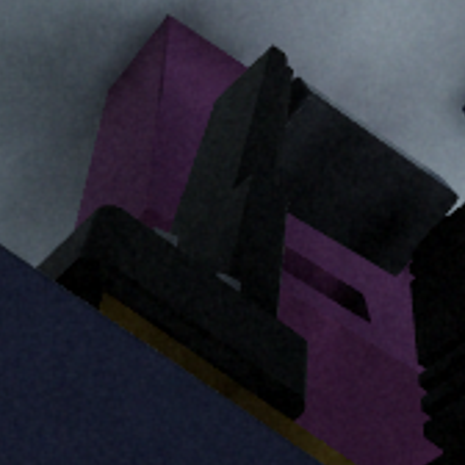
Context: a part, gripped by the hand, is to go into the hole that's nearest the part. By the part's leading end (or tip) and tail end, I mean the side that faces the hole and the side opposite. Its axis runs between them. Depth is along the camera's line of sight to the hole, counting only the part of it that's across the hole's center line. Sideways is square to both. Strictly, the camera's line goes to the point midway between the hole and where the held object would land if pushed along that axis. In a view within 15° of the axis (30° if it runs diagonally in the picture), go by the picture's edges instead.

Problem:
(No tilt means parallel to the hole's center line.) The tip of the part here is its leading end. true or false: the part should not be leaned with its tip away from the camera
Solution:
false
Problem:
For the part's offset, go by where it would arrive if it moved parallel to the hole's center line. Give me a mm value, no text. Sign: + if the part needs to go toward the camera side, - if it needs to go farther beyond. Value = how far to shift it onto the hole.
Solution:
-15
